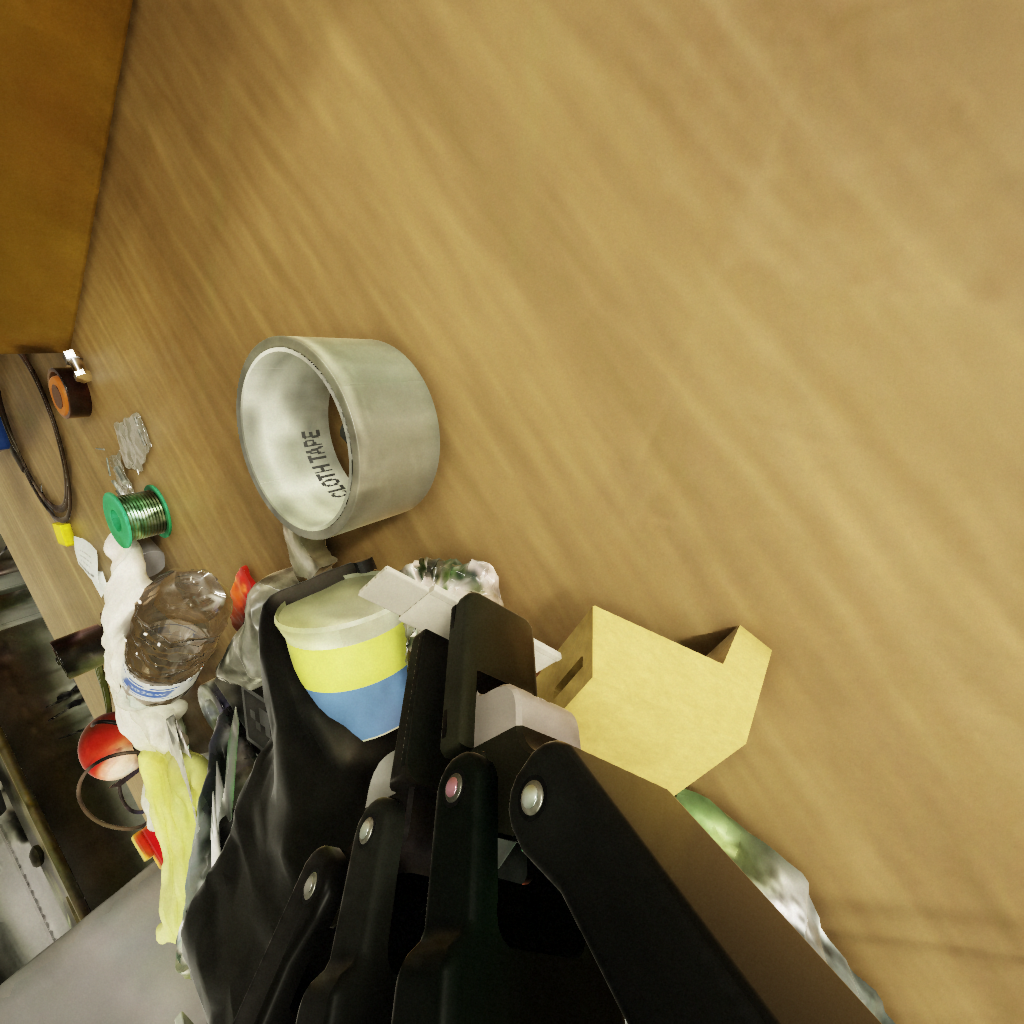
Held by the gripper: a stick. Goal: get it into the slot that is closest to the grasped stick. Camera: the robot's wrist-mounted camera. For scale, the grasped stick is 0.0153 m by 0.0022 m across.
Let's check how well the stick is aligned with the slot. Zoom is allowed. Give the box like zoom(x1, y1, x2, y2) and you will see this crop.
zoom(330, 450, 620, 740)
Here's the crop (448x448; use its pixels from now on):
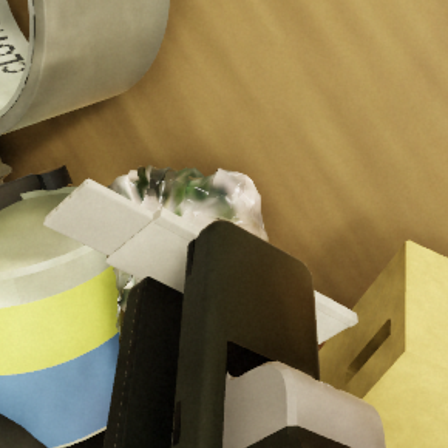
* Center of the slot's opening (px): [367, 352]
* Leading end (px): [327, 335]
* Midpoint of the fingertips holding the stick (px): [224, 278]
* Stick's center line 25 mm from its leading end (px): [223, 282]
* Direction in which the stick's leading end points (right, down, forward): [0.73, 0.51, 0.46]
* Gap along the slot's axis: 7.5 mm
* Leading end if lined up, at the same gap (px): [330, 336]
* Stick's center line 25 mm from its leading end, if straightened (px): [203, 281]
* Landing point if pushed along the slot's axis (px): [364, 351]
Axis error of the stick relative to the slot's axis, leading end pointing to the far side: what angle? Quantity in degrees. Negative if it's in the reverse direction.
+22.9
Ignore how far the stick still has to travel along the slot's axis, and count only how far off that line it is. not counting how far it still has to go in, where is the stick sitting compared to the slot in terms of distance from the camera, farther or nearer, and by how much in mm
farther, 1.6 mm
